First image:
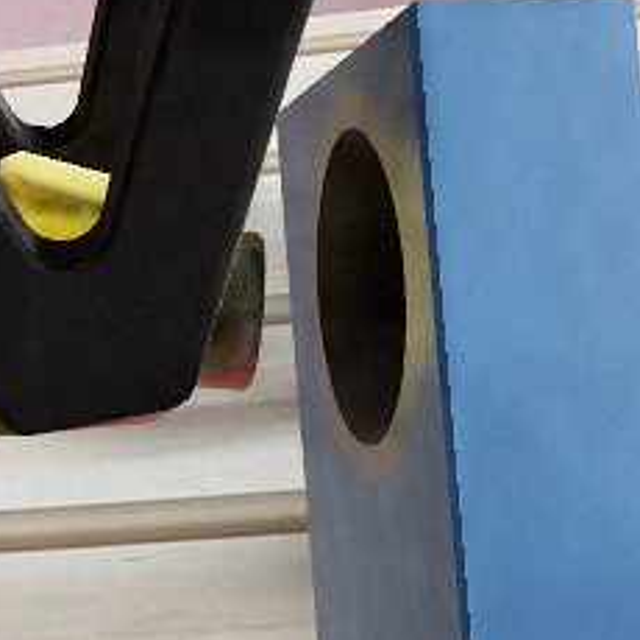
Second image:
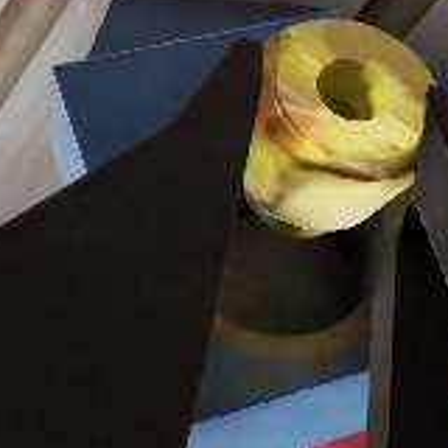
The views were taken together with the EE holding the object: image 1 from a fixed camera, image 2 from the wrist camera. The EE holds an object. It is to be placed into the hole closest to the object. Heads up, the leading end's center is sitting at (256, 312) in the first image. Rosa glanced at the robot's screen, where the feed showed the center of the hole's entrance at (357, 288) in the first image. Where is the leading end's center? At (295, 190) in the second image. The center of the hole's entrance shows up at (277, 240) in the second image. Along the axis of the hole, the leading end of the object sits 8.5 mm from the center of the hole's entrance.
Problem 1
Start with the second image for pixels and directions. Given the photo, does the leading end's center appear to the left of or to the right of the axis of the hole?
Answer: right
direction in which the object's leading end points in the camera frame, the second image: [-0.25, 0.67, 0.70]

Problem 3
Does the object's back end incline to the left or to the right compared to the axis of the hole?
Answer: right

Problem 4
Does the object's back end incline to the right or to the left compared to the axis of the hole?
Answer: right
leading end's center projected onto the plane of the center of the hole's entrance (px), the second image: (285, 228)
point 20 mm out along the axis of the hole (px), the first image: (119, 303)
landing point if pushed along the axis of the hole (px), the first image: (353, 306)
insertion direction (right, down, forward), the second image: [-0.11, 0.75, 0.65]

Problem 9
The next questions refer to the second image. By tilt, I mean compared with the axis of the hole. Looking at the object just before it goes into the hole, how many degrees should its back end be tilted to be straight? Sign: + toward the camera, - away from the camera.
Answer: -3°

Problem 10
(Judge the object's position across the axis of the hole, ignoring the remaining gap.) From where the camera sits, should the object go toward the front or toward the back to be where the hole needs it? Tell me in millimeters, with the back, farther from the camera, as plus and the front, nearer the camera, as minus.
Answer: -2.1 mm

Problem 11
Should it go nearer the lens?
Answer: Yes
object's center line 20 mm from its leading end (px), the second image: (345, 102)
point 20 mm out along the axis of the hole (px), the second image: (300, 144)
